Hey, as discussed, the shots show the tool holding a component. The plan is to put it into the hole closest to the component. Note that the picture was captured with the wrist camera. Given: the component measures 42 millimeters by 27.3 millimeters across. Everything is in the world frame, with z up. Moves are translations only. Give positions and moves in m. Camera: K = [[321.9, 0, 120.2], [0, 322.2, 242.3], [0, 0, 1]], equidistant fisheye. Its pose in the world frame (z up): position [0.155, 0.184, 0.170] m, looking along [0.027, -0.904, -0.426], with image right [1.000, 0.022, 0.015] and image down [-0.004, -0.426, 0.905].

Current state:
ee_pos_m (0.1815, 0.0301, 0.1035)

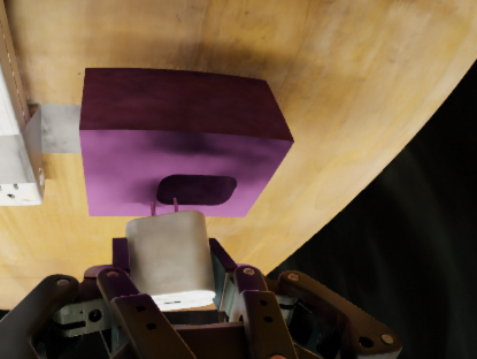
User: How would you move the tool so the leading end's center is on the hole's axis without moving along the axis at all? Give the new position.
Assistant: (0.2017, 0.0287, 0.1035)
